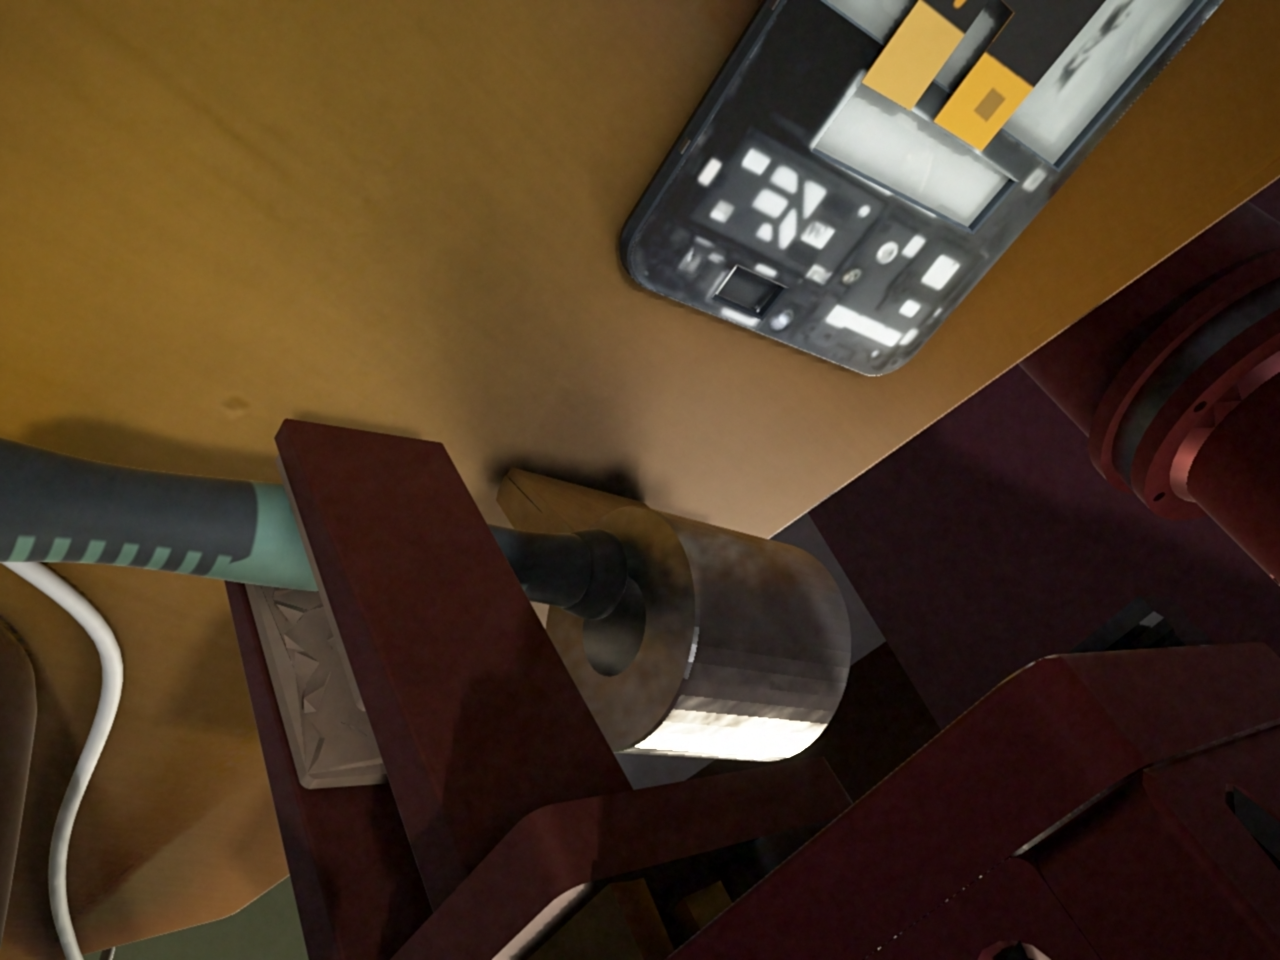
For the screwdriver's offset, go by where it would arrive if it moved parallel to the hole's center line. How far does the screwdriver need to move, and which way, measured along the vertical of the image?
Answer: 7.7 mm toward the bottom
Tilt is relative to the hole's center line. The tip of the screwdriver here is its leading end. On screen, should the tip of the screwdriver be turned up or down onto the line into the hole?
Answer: down
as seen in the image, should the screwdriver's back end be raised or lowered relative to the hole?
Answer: it should be raised.
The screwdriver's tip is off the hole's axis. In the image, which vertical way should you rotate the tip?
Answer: Down
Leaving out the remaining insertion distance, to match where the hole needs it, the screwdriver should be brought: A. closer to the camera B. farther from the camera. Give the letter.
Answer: A
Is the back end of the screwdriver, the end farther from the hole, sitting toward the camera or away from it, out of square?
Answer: Toward the camera
